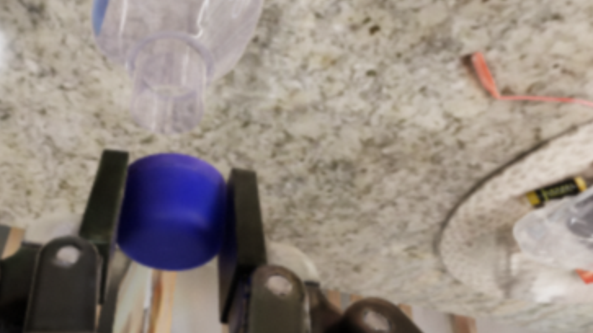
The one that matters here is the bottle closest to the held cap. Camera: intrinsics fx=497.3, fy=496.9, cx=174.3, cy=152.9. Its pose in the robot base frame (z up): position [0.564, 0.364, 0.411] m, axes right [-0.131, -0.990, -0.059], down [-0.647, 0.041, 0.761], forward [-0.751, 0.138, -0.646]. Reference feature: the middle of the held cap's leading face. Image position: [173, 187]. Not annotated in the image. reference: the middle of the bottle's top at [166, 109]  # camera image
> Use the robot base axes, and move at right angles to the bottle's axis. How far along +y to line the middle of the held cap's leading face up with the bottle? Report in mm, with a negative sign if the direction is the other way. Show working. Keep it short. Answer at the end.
Move right ≈ -4.2 mm, along [-0.19, -0.98, 0.00]
Move farther from the camera ≈ 2.4 mm, along [-0.98, 0.19, 0.00]
y: -4.2 × -0.98 + 2.4 × 0.19 = 4.6 mm
So: 4.6

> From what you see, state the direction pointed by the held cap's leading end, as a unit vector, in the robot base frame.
[-0.01, -0.02, -1.00]

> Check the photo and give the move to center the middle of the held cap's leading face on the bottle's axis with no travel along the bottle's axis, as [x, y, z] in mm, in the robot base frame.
[-1.5, 4.6, 0.0]

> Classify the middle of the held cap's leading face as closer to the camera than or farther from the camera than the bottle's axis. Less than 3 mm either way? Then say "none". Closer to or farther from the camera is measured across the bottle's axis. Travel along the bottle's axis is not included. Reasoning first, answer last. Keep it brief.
Leading end at [173, 187], bottle at [166, 109]
Gap along the axis ≈ 33.6 mm
Pushed straight on, it lands at [179, 105]
Its miss has a component of 5.1 px closer to the camera
Scale that way ≈ 2.15 px/mm
Offset = 5.1 / 2.15 = 2.4 mm
So: none

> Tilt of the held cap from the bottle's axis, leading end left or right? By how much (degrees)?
right, 1°

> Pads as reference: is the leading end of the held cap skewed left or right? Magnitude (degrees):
0°
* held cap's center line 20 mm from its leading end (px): [167, 248]
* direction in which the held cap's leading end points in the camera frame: [0.08, -0.75, 0.65]
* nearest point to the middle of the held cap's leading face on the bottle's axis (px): [158, 190]
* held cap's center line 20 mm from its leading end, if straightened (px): [168, 249]
